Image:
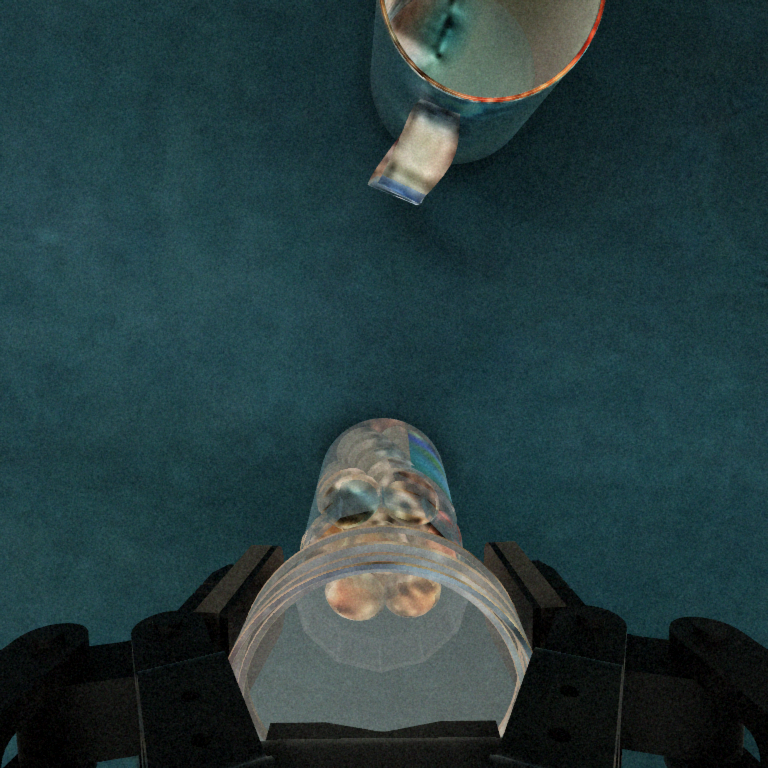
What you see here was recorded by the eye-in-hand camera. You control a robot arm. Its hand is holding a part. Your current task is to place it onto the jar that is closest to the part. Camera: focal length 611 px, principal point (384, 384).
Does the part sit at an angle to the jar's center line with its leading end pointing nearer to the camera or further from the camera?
Further

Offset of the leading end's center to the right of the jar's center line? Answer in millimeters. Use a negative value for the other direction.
-1

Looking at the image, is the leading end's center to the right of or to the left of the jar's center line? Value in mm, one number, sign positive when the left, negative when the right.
1

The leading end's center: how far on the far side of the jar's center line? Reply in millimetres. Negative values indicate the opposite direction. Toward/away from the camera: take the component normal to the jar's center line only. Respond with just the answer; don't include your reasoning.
-9

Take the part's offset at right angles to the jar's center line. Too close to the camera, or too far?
Too close.

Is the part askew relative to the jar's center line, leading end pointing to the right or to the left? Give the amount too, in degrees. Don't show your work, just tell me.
0°

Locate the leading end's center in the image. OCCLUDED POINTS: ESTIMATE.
(382, 662)

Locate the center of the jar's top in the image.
(381, 589)

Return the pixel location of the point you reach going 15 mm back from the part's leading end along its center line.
(384, 712)

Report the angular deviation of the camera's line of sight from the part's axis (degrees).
30°

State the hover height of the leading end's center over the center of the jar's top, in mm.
48 mm

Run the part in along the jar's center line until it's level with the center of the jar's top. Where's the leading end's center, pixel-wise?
(378, 558)

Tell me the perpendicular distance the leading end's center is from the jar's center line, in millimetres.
9 mm

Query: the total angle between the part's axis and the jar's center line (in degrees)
2°
